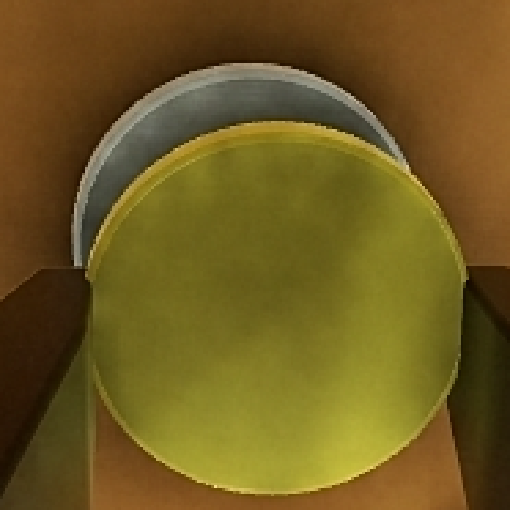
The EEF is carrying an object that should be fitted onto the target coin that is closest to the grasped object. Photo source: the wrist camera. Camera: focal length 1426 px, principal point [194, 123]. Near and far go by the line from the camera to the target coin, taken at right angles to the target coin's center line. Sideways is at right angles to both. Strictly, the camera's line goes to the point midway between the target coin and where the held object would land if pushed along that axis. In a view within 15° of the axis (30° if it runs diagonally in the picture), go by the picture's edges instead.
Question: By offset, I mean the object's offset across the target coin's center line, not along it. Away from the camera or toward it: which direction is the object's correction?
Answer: Toward the camera.
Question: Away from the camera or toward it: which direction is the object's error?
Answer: Away from the camera.
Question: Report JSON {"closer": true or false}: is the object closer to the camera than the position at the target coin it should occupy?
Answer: {"closer": false}
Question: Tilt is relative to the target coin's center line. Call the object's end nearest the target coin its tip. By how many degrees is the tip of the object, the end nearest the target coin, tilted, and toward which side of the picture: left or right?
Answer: 4° to the right
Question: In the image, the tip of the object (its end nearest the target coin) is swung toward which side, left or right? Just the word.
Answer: right
